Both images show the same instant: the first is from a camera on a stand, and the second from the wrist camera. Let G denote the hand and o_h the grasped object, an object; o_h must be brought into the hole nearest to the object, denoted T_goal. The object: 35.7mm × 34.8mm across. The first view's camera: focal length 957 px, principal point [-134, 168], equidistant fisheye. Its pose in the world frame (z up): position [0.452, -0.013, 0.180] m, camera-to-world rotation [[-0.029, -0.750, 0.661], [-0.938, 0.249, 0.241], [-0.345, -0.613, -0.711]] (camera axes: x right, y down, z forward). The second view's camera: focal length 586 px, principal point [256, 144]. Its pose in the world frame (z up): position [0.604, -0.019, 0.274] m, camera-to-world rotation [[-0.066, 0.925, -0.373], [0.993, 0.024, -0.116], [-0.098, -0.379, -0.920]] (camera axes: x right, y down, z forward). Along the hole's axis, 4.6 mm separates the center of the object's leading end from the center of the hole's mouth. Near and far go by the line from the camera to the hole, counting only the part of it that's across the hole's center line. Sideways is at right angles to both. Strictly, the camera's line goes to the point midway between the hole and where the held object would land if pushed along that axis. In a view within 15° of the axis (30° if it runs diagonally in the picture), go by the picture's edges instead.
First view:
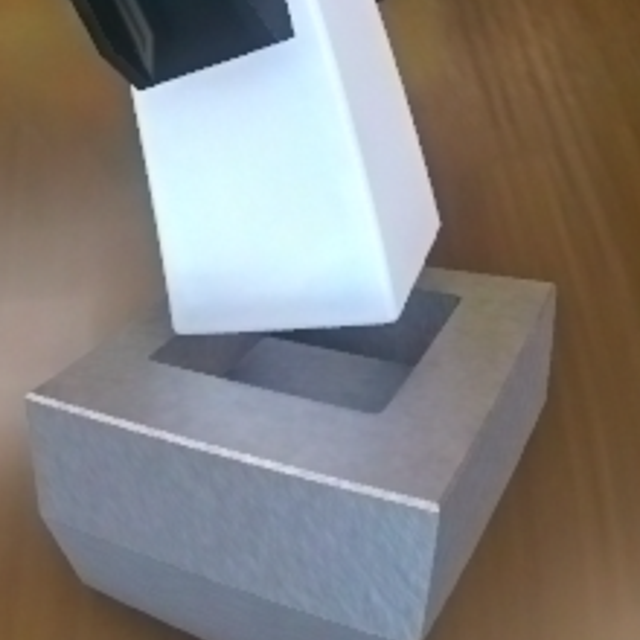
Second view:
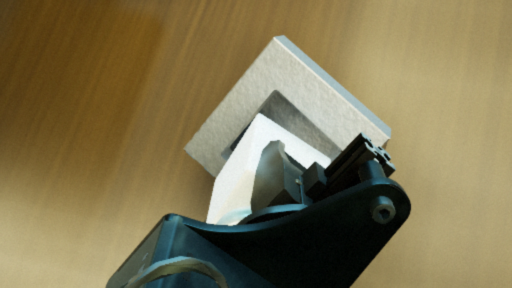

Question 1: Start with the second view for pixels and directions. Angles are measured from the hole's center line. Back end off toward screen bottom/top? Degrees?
Toward screen bottom, 5°
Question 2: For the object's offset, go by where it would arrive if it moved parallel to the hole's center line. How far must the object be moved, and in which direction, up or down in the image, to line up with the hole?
6.2 mm up
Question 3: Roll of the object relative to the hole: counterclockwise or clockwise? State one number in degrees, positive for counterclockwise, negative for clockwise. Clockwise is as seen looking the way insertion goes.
7
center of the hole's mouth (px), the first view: [312, 328]
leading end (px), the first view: [315, 281]
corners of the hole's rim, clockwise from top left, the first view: [141, 361], [261, 264], [465, 293], [380, 415]
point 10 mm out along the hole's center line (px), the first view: [311, 265]
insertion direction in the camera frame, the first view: [0.19, 0.95, 0.24]
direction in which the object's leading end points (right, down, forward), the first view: [0.32, 0.94, 0.11]
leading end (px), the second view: [272, 170]
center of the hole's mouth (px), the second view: [280, 153]
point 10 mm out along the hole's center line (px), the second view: [275, 158]
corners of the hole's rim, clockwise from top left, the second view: [275, 88], [345, 150], [284, 215], [218, 156]
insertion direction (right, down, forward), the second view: [0.23, -0.21, 0.95]
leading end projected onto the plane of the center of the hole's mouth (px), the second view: [274, 167]
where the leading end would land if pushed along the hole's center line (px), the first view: [316, 308]
